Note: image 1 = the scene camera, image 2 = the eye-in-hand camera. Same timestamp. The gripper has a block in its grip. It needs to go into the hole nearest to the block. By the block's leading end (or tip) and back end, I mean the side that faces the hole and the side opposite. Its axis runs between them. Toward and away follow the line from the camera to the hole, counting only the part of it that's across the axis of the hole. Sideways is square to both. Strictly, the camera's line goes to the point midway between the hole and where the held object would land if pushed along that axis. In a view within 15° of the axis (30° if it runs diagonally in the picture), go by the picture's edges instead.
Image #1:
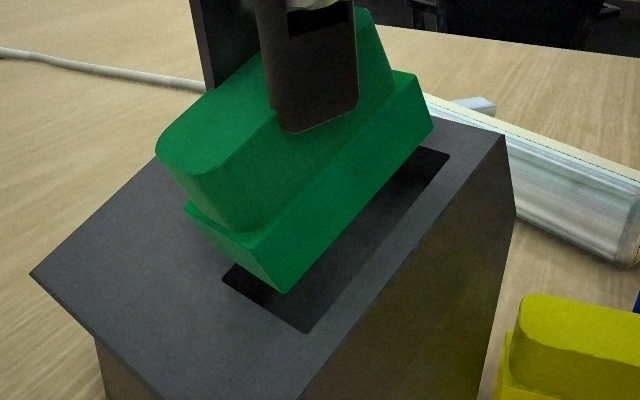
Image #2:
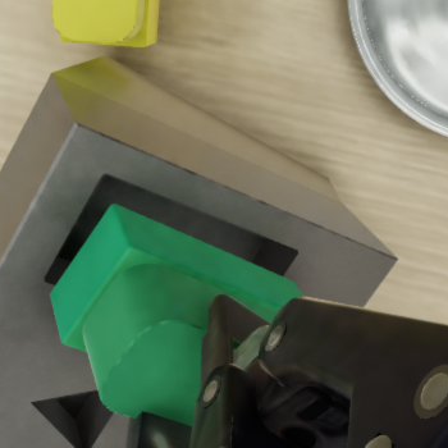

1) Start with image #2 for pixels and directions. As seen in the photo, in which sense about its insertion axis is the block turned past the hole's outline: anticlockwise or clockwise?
clockwise

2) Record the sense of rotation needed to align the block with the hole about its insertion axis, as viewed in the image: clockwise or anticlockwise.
anticlockwise

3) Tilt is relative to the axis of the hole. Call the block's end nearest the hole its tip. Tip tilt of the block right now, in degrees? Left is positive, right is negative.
-2°

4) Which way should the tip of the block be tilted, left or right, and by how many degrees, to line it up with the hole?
Left, 2 degrees

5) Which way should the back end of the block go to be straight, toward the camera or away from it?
Toward the camera, by 3°.

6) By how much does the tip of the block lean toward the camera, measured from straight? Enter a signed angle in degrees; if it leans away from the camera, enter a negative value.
3°

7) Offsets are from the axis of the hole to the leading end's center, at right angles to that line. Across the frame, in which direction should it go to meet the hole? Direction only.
right

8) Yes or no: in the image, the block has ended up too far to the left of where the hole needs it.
Yes
